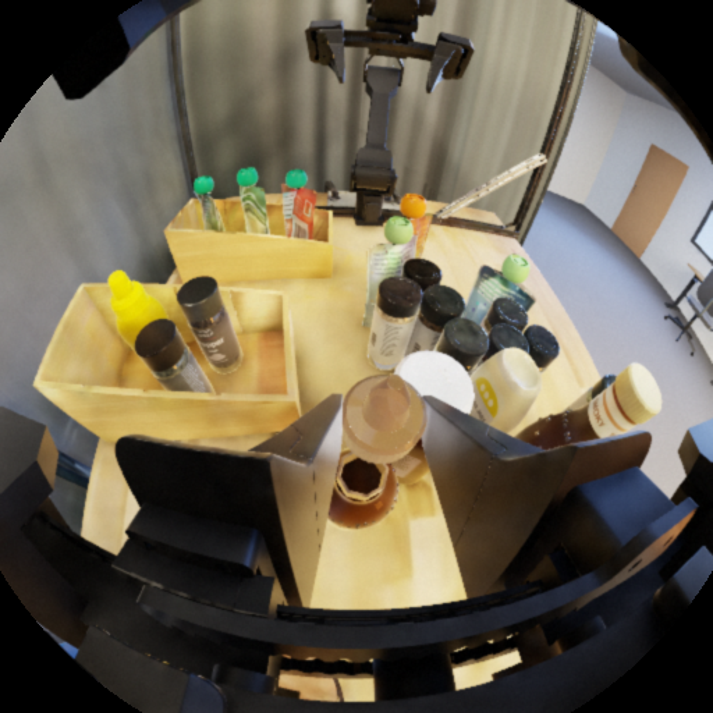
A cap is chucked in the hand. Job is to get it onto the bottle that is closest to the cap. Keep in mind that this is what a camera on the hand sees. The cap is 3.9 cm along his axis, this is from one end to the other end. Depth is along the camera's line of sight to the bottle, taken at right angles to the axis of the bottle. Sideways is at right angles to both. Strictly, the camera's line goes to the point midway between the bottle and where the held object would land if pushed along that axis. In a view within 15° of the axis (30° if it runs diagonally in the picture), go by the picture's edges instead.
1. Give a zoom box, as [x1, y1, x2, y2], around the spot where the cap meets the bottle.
[260, 340, 490, 570]
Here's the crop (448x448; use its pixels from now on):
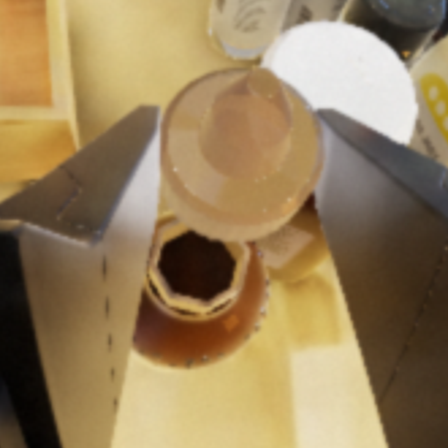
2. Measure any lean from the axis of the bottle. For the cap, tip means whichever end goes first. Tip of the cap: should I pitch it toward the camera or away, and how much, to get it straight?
Toward, 4.7°
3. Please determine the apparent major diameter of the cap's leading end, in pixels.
151 px
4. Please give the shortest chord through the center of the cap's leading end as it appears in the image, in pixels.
141 px
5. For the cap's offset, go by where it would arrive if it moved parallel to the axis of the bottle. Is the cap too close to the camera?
No.
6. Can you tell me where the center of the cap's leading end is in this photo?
x=233, y=169
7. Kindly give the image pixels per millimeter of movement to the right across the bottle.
4.1
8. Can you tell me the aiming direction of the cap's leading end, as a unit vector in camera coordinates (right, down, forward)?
[-0.03, 0.53, 0.85]
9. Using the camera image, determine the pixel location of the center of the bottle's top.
x=200, y=257
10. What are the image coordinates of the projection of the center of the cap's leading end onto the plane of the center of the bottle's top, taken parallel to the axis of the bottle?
x=215, y=214
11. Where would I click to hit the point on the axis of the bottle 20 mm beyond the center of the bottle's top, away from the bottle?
x=209, y=237
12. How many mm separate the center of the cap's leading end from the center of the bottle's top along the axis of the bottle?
Hard to tell when looking along the axis: roughly 25 to 40 mm. A side view would settle it.
